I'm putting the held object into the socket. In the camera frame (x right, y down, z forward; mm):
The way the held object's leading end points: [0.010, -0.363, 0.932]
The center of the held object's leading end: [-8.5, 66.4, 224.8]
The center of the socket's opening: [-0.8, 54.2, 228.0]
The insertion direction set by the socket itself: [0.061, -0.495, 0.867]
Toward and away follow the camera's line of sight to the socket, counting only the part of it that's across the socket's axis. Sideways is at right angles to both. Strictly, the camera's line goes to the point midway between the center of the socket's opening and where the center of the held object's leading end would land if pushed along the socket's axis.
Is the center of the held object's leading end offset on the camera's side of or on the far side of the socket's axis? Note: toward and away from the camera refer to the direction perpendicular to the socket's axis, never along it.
far side
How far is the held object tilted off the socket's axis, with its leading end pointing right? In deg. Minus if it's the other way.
-2.1
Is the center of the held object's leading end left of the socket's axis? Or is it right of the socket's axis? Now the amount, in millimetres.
6.3 mm left
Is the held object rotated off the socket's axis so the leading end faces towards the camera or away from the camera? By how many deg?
8.7 deg away
